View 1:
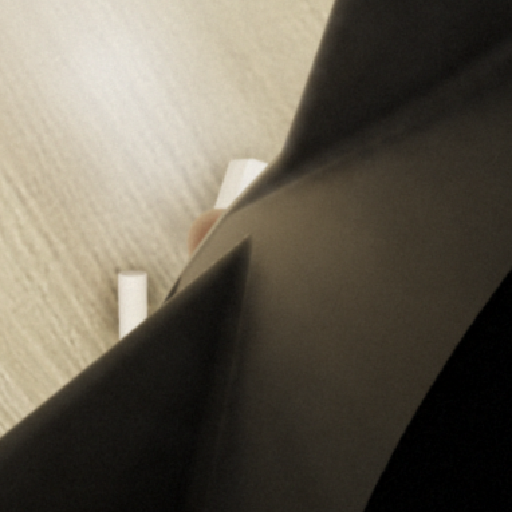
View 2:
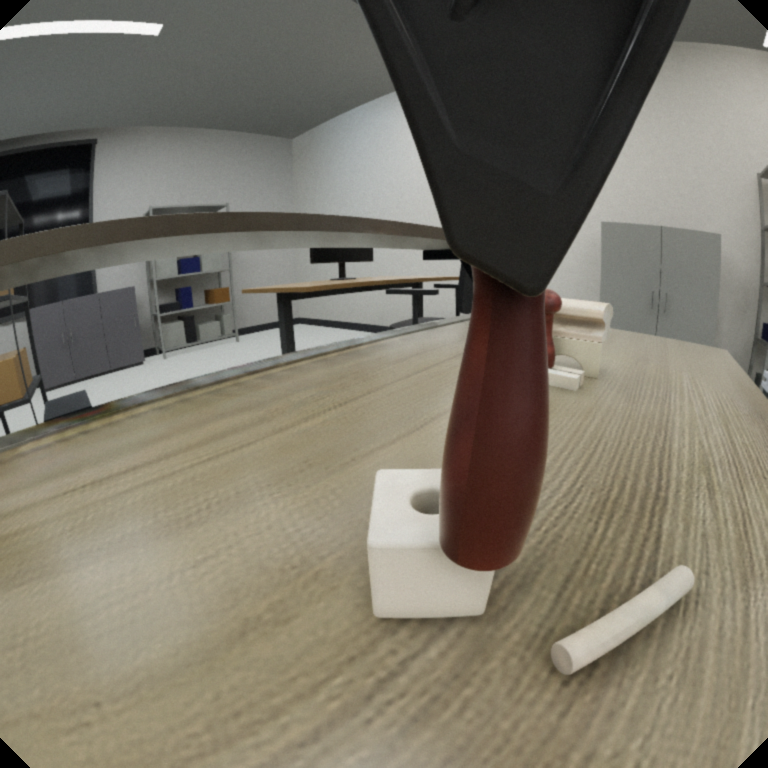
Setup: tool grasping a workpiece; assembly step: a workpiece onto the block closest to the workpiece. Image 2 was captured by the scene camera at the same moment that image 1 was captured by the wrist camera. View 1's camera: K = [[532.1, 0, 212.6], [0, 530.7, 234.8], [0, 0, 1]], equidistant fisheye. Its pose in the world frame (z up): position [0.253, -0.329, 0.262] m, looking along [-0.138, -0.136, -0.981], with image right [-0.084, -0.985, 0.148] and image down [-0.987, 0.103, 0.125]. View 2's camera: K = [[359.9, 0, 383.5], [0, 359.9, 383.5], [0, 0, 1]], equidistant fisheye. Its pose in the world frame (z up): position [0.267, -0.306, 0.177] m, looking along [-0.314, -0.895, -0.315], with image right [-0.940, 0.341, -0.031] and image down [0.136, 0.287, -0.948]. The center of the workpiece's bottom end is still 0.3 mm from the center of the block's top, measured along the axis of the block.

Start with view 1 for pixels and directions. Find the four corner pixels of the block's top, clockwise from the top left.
(249, 156), (349, 192), (316, 290), (215, 261)
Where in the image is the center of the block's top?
(284, 225)
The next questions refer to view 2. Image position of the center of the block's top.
(432, 499)
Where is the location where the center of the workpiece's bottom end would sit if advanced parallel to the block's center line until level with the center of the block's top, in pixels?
(480, 543)
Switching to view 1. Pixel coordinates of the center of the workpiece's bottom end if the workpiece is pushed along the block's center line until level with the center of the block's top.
(219, 240)
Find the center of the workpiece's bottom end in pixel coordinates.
(219, 240)
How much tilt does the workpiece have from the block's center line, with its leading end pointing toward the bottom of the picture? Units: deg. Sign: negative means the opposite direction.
-1
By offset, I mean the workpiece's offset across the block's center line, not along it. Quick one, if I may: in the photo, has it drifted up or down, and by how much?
Down, 4 mm
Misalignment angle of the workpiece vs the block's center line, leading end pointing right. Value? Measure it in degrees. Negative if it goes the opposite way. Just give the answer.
1
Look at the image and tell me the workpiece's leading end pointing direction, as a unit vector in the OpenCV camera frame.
[-0.14, -0.14, 0.98]
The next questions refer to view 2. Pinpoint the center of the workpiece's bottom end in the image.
(480, 542)
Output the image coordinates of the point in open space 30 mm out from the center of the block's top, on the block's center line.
(436, 379)
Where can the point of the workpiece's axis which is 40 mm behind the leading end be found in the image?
(507, 347)
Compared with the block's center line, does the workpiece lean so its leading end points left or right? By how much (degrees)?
left, 1 deg
